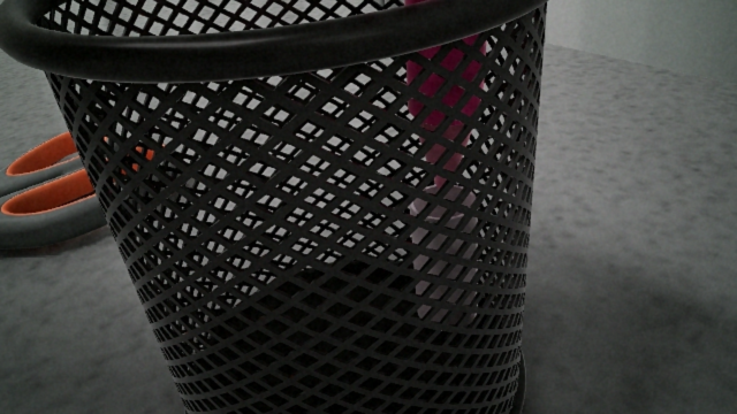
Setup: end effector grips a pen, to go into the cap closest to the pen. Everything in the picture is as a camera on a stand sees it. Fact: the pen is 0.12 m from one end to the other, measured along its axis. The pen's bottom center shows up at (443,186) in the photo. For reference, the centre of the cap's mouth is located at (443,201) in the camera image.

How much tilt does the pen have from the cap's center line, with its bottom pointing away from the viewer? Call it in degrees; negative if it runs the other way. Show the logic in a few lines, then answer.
Bottom at (443,186)
20 mm back along its center line: (444,116)
If it were straight, that would be at (440,108)
The difference has a component of 6.8 px toward the viewer
At about 1.9 px/mm, that's 6.8 / 1.9 = 3.6 mm
Its rear end leans asin(3.6 / 20) = 10° that way, so its bottom points away from the viewer
Answer: 10

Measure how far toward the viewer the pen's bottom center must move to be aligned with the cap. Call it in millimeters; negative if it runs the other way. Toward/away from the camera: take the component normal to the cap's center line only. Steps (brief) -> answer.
Bottom at (443,186), cap at (443,201)
Gap along the axis ≈ 4.0 mm
Pushed straight in, it lands at (443,200)
Its miss has a component of 0.4 px away from the viewer
Scale that way ≈ 2.23 px/mm
Offset = 0.4 / 2.23 = 0.2 mm
Answer: 0.2

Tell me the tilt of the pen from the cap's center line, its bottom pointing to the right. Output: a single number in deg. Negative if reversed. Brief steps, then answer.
Bottom at (443,186)
20 mm back along its center line: (444,116)
If it were straight, that would be at (440,108)
The difference has a component of 3.9 px to the right
At about 4.67 px/mm, that's 3.9 / 4.67 = 0.8 mm
Its rear end leans asin(0.8 / 20) = 2° that way, so its bottom points to the left
Answer: -2

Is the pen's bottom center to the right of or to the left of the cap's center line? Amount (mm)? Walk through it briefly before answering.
Bottom at (443,186), cap at (443,201)
Gap along the axis ≈ 4.0 mm
Pushed straight in, it lands at (443,200)
Its miss has a component of 0.4 px to the right
Scale that way ≈ 4.21 px/mm
Offset = 0.4 / 4.21 = 0.1 mm
Answer: right, 0.1 mm

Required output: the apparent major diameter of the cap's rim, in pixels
60 px

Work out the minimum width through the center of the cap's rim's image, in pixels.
32 px

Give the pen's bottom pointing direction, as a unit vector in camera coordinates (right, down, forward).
[0.07, 0.73, 0.68]

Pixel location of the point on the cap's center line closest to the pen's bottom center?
(442,186)
